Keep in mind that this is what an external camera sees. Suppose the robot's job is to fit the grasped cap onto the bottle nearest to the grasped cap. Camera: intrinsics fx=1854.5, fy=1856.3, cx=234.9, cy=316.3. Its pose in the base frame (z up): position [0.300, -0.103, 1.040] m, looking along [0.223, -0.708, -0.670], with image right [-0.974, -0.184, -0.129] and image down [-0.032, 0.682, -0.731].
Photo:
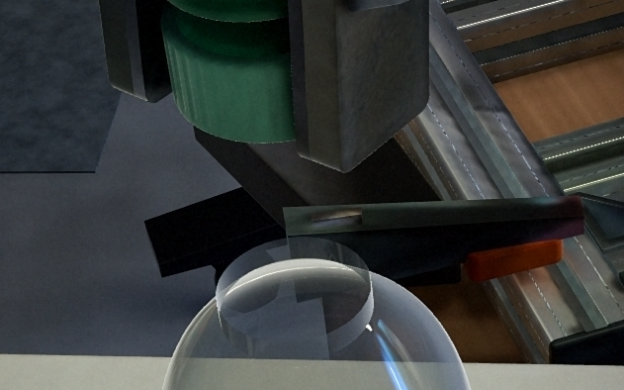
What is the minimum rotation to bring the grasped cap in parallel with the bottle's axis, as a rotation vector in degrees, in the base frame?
[0, 0, 0]
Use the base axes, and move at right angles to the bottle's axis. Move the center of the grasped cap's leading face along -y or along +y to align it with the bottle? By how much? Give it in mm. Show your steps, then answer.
Move right ≈ -2.2 mm, along [-0.97, -0.25, 0.00]
Move farther from the camera ≈ -5.9 mm, along [0.25, -0.97, 0.00]
y: -2.2 × -0.25 + -5.9 × -0.97 = 6.3 mm
So: 6.3 mm +y
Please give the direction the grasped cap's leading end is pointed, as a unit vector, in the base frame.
[-0.01, -0.01, -1.00]
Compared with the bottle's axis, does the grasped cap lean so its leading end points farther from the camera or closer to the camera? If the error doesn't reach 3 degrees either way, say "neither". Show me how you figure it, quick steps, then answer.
If it were straight, the grasped cap would be seen about 55° from end-on
It's seen about 55° from end-on
Its top leans 55 - 55 = 0°
So: neither
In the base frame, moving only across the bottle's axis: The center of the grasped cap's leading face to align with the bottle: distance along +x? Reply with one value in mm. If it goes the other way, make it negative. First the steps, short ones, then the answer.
Move right ≈ -2.2 mm, along [-0.97, -0.25, 0.00]
Move farther from the camera ≈ -5.9 mm, along [0.25, -0.97, 0.00]
x: -2.2 × -0.97 + -5.9 × 0.25 = 0.7 mm
So: +0.7
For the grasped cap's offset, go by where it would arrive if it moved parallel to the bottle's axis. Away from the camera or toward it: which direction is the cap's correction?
Toward the camera.
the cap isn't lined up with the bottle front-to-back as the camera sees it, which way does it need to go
forward, toward the camera
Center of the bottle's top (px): (296, 308)
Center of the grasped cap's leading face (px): (279, 77)
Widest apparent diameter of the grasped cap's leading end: 215 px
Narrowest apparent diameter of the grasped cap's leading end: 125 px
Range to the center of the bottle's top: 27.8 cm
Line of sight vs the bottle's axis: 48 degrees
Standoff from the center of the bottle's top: 37.8 mm
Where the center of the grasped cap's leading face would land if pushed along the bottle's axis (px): (307, 280)
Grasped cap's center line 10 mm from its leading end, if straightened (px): (270, 16)
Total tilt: 1 degree
